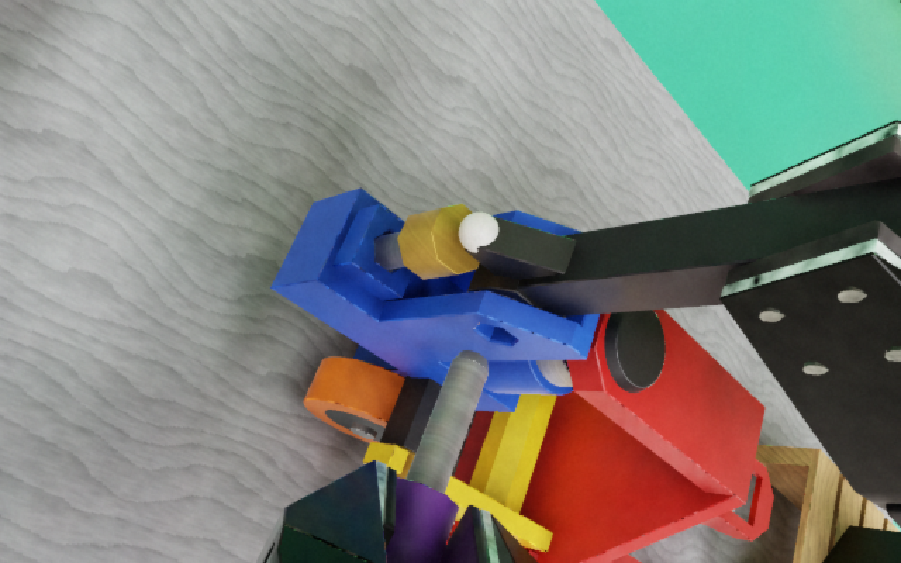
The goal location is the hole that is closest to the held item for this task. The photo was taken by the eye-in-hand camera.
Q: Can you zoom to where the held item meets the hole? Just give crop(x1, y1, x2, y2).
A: crop(360, 270, 570, 480)
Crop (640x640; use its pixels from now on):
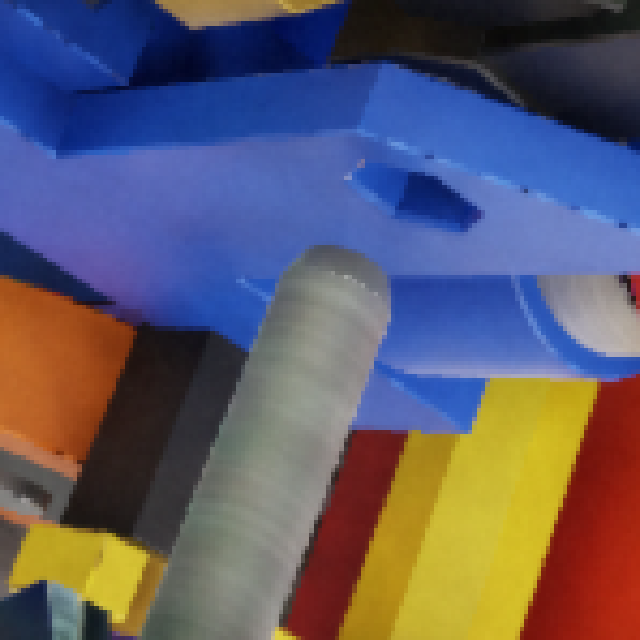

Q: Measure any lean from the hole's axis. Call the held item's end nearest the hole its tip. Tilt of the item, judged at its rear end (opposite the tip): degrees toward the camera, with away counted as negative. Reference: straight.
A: 5°

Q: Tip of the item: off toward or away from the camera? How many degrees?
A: Away, 5°
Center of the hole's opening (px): (413, 196)
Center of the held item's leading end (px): (346, 266)
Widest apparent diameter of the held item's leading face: 105 px
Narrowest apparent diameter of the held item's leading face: 41 px
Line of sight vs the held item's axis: 67°
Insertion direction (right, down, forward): [0.35, -0.85, 0.38]
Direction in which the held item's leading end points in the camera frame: [0.34, -0.82, 0.46]
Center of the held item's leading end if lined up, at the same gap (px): (381, 281)
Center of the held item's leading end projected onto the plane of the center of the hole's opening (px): (379, 181)
